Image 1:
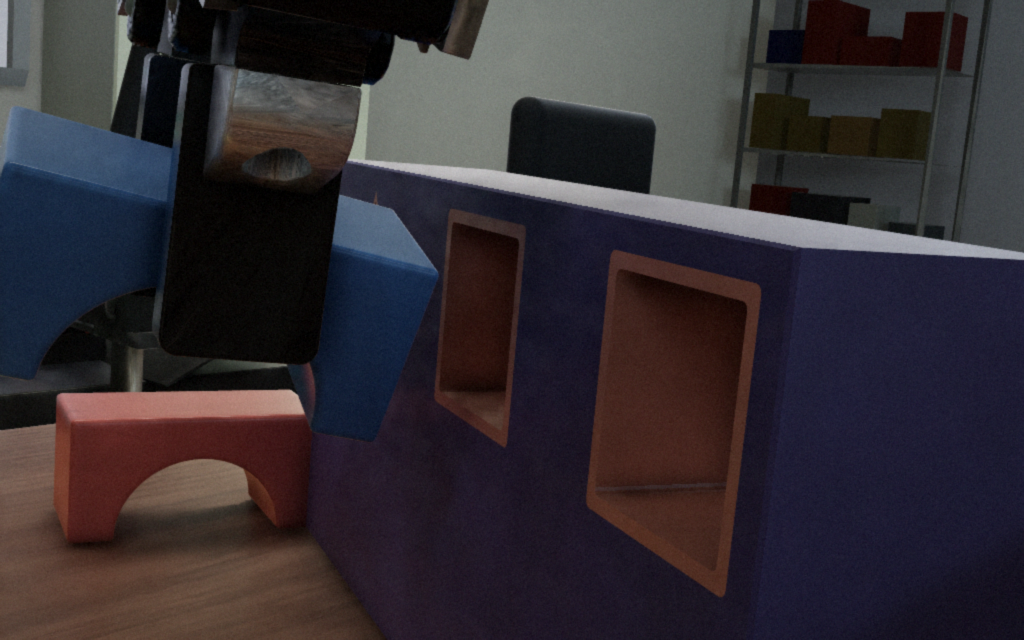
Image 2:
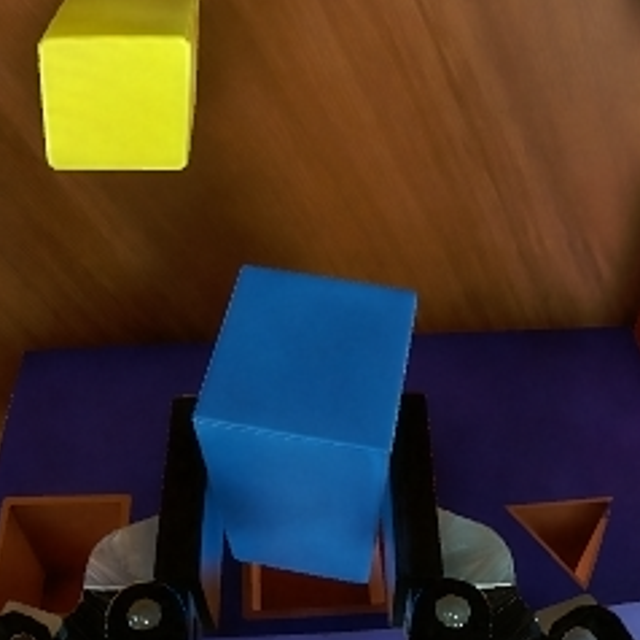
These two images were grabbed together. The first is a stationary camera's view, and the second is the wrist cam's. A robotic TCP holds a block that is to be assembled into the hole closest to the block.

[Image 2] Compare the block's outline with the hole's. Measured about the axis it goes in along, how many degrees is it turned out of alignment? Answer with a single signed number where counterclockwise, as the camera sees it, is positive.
-14.9 degrees
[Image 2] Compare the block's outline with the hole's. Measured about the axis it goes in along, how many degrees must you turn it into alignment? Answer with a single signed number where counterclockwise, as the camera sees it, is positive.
+14.9 degrees
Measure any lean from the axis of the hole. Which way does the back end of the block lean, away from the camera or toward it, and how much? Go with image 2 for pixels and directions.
Toward the camera, 11.6 degrees.
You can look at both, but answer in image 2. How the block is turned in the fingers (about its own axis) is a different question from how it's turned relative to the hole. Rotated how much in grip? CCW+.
-12.4°
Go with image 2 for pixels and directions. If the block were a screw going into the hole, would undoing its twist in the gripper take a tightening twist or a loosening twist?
It would take a loosening twist of 12.4 degrees.
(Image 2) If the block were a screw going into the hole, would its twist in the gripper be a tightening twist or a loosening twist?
It would be a tightening twist of 12.4 degrees.
